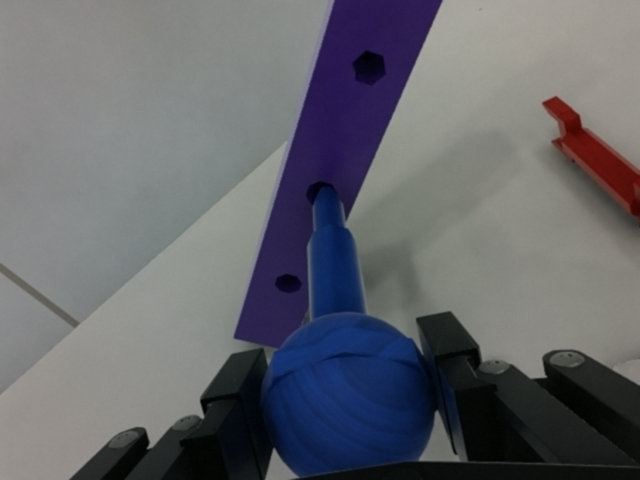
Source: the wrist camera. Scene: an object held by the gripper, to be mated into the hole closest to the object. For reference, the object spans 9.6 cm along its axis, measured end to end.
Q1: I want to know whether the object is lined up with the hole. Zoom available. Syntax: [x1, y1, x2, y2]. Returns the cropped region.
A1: [230, 120, 370, 260]
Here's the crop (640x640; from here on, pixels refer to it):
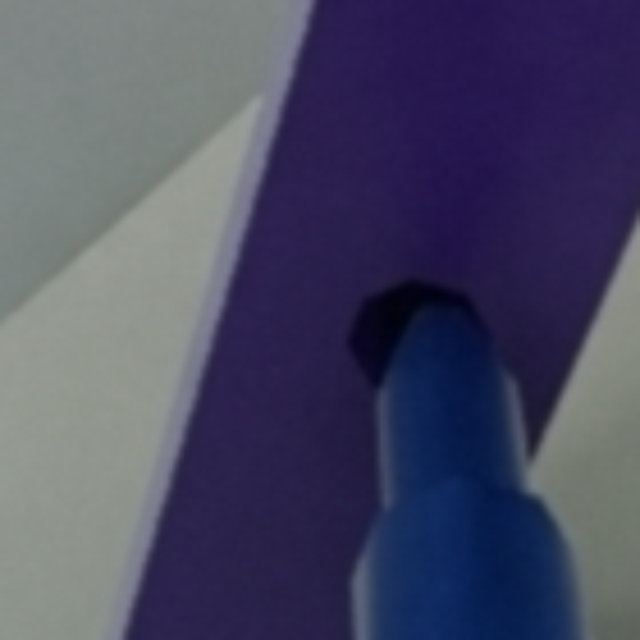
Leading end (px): (439, 327)
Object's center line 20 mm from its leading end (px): (456, 486)
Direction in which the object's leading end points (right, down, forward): [-0.04, -0.60, 0.80]
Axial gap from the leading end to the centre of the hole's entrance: 4.4 mm
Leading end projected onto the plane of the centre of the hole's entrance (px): (441, 294)
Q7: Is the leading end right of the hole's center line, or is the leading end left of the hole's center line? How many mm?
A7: 1.4 mm right
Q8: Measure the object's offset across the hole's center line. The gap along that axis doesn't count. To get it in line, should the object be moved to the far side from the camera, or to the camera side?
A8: To the far side from the camera, 4.4 mm.
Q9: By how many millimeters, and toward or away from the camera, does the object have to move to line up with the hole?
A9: 4.4 mm away from the camera.
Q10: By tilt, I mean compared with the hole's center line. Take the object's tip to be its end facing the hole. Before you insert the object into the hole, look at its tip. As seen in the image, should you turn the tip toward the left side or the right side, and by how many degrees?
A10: The right side, 5 degrees
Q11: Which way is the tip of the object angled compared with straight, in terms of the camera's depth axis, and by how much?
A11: Away from the camera, 2°
